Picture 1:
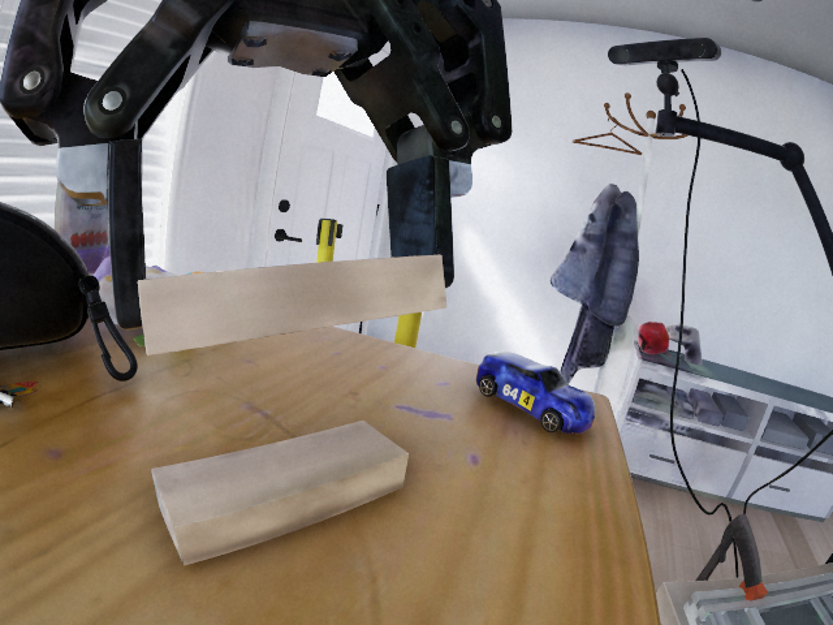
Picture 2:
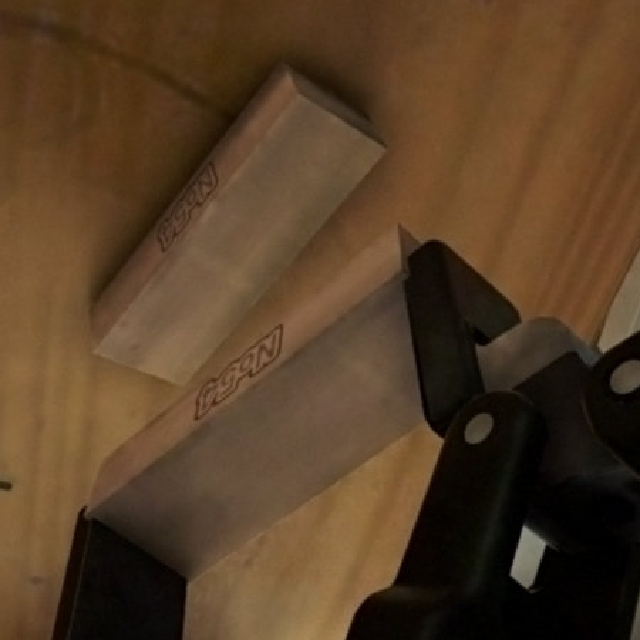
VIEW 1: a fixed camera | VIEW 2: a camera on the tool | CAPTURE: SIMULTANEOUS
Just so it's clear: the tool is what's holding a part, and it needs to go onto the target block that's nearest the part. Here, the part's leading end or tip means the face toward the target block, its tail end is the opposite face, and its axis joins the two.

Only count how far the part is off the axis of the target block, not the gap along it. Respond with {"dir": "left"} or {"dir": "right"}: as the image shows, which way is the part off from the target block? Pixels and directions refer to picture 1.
{"dir": "right"}
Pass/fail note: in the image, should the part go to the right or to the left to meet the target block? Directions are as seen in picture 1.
To the left
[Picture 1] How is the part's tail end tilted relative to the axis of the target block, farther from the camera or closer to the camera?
farther
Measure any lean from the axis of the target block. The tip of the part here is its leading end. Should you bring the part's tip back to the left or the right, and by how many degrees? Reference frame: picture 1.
The left, 12°
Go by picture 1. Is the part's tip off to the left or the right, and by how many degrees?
The right, 12°
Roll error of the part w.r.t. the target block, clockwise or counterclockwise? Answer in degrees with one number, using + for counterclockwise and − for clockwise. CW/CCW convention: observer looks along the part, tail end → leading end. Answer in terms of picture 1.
-7
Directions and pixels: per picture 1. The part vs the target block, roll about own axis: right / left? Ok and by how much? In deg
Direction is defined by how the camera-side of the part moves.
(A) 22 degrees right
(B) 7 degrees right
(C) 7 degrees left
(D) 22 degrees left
C
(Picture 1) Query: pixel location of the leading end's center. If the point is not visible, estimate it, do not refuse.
[299, 326]
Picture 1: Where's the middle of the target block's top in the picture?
[286, 465]
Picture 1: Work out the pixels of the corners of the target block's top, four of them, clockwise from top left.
[149, 467], [363, 419], [411, 453], [172, 528]
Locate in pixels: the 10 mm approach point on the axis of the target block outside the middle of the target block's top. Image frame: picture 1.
[286, 436]
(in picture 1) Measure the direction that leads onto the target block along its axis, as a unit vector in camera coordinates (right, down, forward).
[-0.16, 0.96, 0.23]
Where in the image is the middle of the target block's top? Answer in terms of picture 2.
[235, 254]
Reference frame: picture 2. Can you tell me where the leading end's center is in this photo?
[286, 391]
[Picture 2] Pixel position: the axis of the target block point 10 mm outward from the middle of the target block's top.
[243, 283]
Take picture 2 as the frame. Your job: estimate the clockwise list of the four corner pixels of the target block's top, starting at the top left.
[298, 89], [391, 148], [183, 388], [89, 353]
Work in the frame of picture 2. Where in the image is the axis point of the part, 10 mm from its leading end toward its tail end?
[282, 428]
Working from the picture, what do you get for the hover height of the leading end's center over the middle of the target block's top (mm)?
42.3
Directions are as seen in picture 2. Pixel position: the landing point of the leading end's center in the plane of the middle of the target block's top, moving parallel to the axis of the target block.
[243, 251]
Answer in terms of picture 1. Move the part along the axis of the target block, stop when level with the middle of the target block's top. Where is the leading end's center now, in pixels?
[292, 466]
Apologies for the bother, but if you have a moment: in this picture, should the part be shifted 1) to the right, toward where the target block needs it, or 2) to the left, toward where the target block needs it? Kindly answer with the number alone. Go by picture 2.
2
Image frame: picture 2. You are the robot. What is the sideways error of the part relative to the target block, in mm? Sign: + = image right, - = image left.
+1.9 mm
